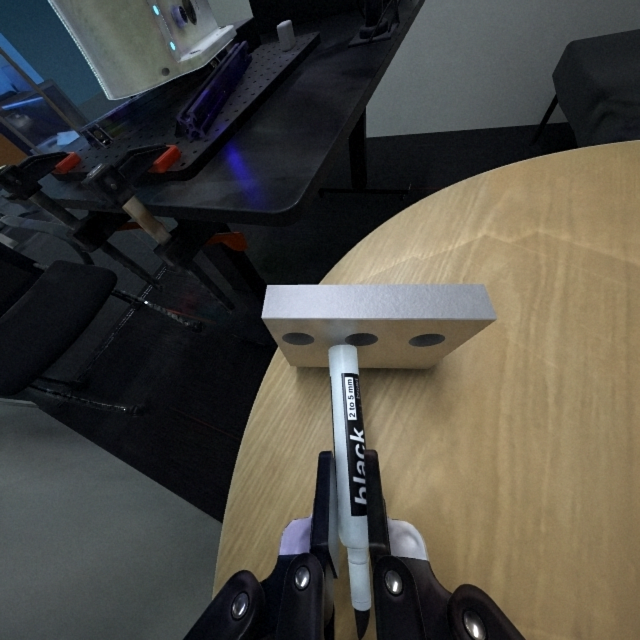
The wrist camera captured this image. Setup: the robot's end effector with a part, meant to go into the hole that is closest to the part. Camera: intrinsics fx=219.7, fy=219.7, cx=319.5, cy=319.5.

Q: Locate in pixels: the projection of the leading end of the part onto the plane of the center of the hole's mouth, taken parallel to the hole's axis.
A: [342, 344]

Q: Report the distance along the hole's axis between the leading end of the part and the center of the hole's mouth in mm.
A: 4 mm

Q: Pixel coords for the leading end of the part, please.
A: [342, 349]

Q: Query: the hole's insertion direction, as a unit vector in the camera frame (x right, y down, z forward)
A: [0.03, -0.88, 0.47]

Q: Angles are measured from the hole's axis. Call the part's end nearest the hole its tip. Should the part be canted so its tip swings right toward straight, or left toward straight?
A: Right

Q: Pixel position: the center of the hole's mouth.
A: [361, 339]

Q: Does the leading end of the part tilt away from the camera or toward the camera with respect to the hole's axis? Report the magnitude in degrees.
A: Away, 1°

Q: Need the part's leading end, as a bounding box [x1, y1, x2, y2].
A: [328, 344, 356, 354]

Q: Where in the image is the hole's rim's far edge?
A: [360, 345]

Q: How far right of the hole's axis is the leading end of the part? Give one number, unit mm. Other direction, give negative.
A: -12

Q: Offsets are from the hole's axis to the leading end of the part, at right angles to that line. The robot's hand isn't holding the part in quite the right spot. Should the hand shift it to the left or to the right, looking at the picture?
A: It should shift it to the right.

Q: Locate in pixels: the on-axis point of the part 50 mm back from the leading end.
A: [348, 435]

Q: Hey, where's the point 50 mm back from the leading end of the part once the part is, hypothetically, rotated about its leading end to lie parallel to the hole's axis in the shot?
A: [343, 435]

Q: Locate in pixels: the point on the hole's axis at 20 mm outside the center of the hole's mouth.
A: [363, 371]

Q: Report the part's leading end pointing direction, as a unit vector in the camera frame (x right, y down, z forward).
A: [-0.02, -0.87, 0.48]

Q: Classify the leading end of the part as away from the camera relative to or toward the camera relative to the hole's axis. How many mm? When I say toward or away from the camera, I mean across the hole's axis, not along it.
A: Away, 7 mm

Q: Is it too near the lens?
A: No
